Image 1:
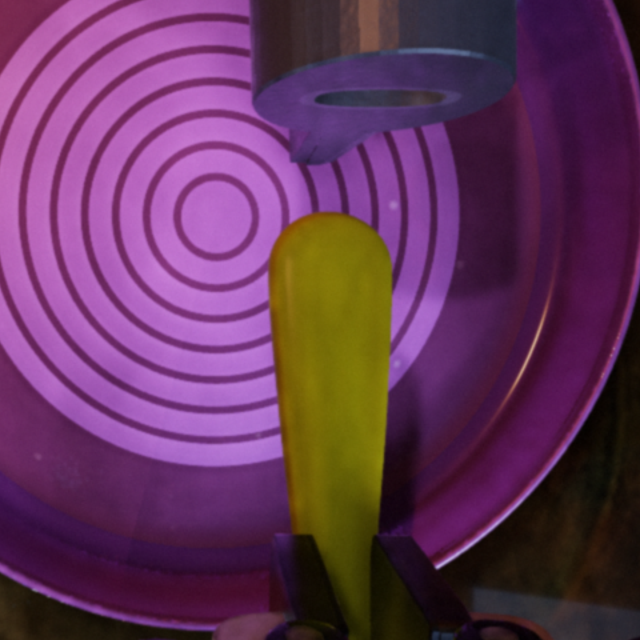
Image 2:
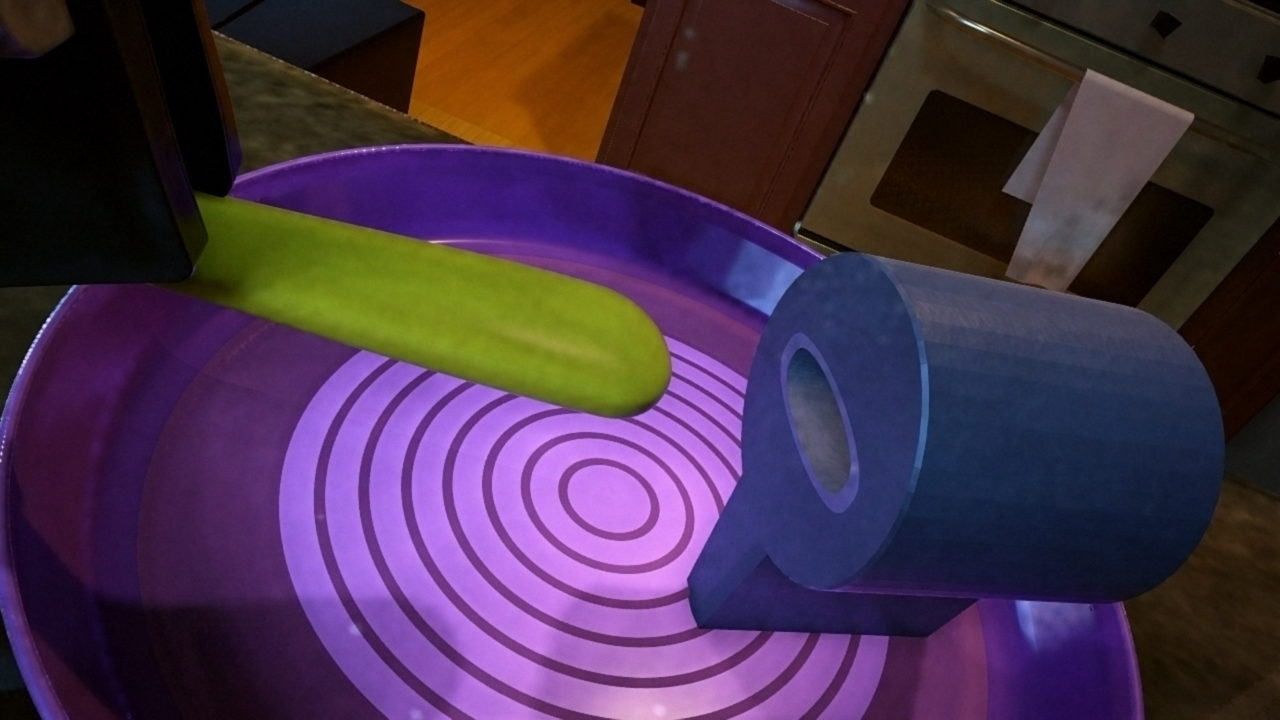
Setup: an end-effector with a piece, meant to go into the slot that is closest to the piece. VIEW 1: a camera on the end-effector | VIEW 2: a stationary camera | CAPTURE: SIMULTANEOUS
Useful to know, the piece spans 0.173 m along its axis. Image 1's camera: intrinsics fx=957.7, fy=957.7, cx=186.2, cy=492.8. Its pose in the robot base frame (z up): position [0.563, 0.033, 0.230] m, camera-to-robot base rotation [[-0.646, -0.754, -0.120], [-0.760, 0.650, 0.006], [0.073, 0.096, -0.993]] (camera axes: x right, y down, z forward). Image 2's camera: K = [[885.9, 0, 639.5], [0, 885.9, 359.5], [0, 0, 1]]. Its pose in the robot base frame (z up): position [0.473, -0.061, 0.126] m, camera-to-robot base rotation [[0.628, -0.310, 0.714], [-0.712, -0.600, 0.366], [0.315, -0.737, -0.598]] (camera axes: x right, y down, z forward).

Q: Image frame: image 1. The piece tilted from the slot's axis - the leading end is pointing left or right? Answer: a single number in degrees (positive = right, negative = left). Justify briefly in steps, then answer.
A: Leading end at (329, 212)
50 mm back along its center line: (332, 484)
If it were straight, that would be at (334, 483)
The difference has a component of 1.2 px left
At about 5.44 px/mm, that's 1.2 / 5.44 = 0.2 mm
Its tail end leans asin(0.2 / 50) = 0° that way
Answer: 0

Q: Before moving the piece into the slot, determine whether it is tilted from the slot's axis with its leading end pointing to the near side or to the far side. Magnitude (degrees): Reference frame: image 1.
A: 7° to the far side
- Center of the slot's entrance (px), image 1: (380, 98)
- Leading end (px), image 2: (668, 365)
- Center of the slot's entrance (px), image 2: (816, 417)
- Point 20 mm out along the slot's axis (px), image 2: (683, 400)
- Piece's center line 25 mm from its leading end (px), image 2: (497, 319)
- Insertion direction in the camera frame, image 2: [0.93, 0.13, 0.33]
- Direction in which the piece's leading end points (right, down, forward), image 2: [0.90, 0.24, 0.38]
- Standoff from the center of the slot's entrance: 19.5 mm
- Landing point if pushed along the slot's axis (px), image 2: (790, 382)
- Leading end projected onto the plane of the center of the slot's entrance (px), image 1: (326, 103)

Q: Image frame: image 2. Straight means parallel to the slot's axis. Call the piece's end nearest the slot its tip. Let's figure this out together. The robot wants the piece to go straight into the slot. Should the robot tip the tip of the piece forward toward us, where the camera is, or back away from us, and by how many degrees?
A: Forward toward us, 3 degrees.

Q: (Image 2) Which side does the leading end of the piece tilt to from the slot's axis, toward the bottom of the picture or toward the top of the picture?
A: Down

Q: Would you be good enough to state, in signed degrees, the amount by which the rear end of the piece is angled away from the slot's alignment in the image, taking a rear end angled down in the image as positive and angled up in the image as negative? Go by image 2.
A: -7°
